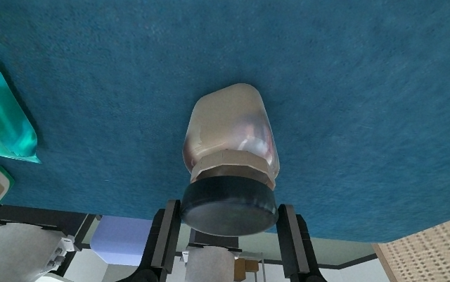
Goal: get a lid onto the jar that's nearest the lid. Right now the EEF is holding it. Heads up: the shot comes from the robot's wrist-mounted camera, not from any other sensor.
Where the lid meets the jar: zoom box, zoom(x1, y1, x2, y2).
zoom(160, 110, 320, 270)
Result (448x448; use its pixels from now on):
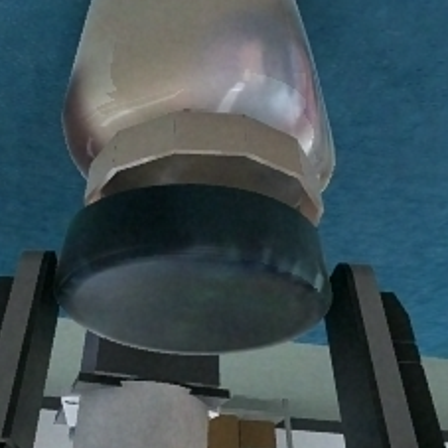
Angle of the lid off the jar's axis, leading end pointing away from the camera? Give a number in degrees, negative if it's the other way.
-1
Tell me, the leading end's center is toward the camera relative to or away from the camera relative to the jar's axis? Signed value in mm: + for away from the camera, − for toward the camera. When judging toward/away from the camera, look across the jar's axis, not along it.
5.2
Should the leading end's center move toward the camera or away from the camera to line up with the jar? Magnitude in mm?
5.2 mm toward
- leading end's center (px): [192, 256]
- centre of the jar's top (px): [202, 221]
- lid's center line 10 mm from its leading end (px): [191, 295]
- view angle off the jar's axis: 60°
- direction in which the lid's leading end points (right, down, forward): [0.03, -0.72, 0.70]
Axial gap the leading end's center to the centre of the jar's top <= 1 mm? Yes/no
no
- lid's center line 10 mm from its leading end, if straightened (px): [191, 295]
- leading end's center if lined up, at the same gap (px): [202, 246]
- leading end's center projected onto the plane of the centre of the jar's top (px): [192, 231]
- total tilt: 1°
